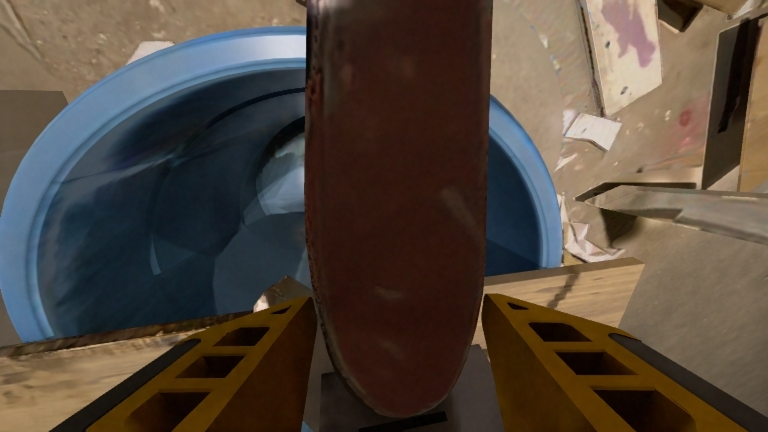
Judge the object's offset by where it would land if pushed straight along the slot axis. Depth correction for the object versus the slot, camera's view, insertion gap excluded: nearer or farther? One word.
farther
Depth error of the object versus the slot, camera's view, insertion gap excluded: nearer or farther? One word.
nearer
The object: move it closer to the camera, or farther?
Farther
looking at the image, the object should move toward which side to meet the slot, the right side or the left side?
the right side
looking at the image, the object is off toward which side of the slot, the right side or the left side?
the left side
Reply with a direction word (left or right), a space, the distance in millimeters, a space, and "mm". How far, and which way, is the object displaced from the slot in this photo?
left 3.3 mm
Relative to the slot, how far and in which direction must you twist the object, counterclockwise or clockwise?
Twist it 12° counterclockwise.
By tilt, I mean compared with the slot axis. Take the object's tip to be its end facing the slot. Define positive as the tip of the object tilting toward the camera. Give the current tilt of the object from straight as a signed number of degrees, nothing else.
-4
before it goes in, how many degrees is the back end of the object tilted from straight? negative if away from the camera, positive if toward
+4°
